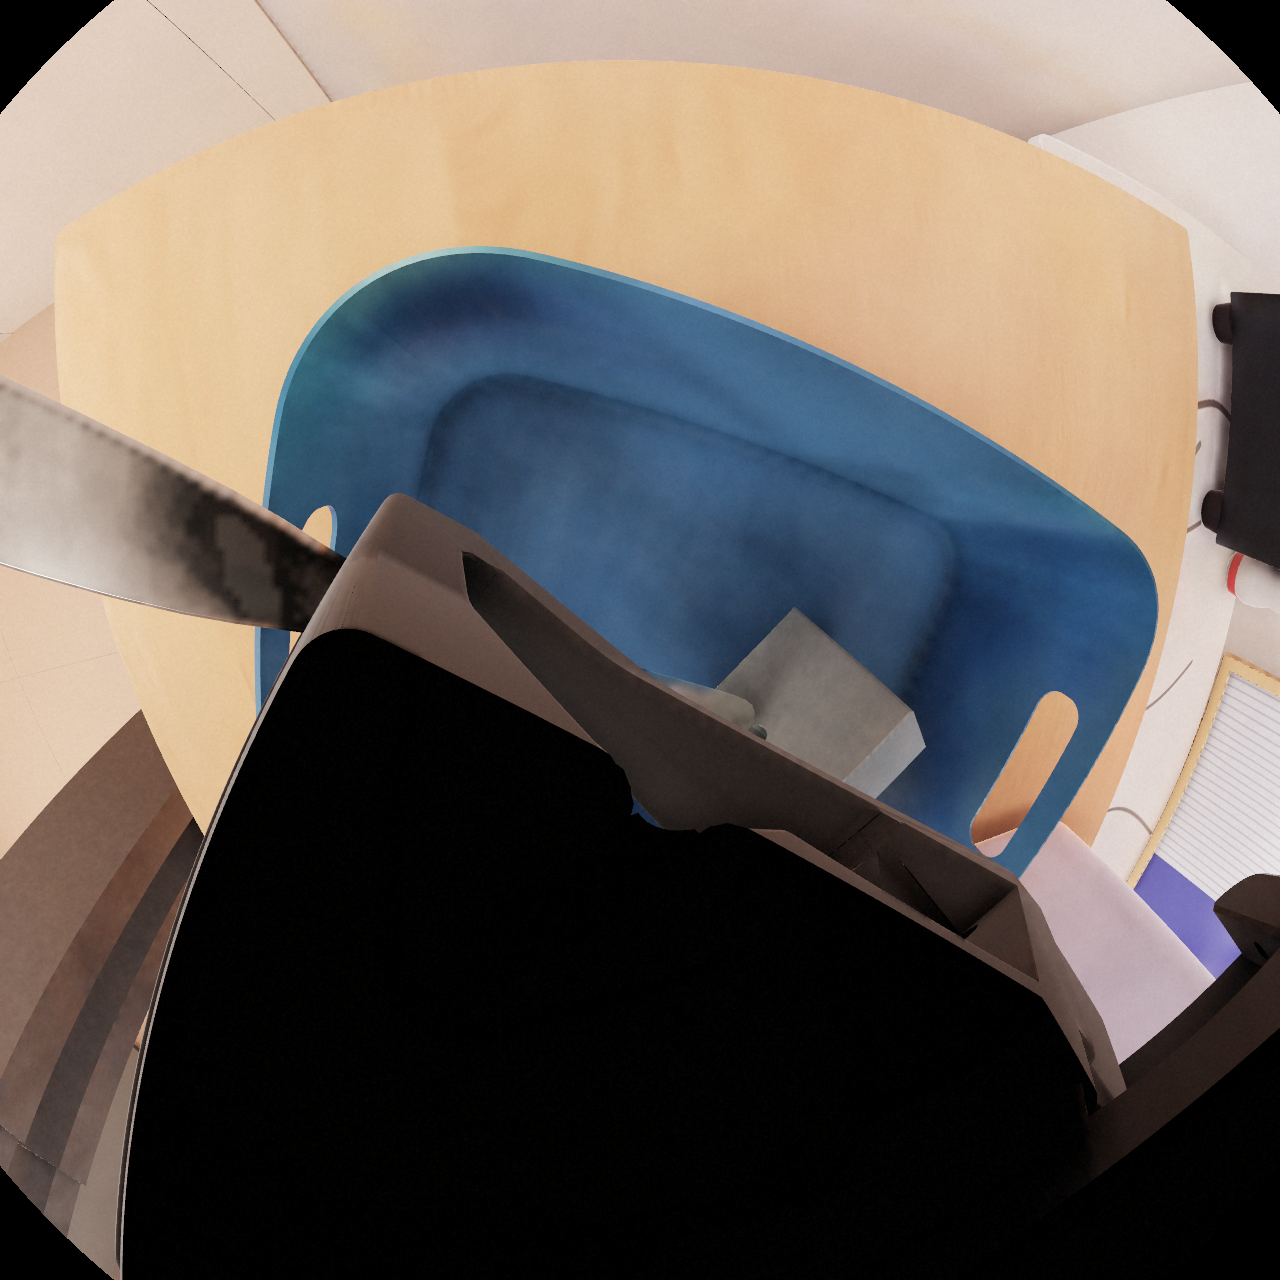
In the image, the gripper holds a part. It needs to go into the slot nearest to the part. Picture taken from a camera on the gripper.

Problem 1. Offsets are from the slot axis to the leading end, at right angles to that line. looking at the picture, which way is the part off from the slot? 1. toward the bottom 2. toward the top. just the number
2

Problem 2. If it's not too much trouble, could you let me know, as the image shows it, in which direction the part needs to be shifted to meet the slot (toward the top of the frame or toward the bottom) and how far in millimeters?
Toward the bottom of the frame, 6.5 mm

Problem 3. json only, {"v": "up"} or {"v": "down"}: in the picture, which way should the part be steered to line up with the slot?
{"v": "down"}

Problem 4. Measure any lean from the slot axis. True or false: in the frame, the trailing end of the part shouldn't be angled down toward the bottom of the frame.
True

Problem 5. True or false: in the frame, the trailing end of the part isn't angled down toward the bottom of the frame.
False

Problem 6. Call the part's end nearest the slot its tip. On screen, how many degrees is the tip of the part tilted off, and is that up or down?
9°, up
